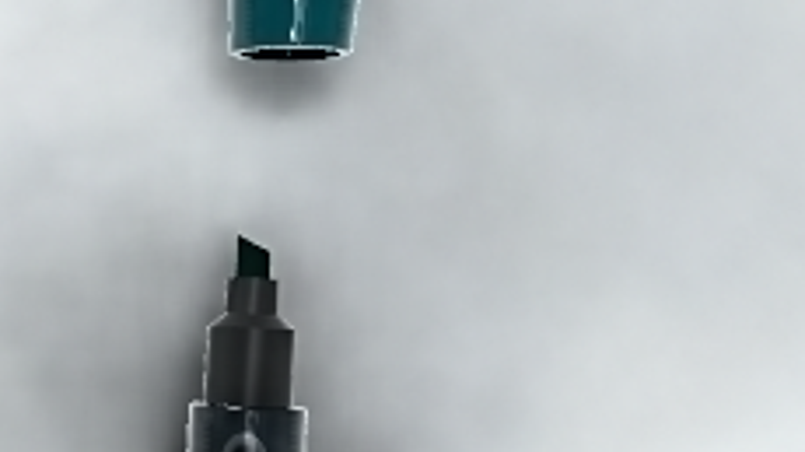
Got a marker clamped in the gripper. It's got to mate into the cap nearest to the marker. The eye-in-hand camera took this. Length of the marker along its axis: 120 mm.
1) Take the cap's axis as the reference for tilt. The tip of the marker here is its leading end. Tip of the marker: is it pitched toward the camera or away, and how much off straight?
Away, 7.6°
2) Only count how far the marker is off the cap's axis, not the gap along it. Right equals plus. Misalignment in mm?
-4.1 mm
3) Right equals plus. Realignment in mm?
4.1 mm
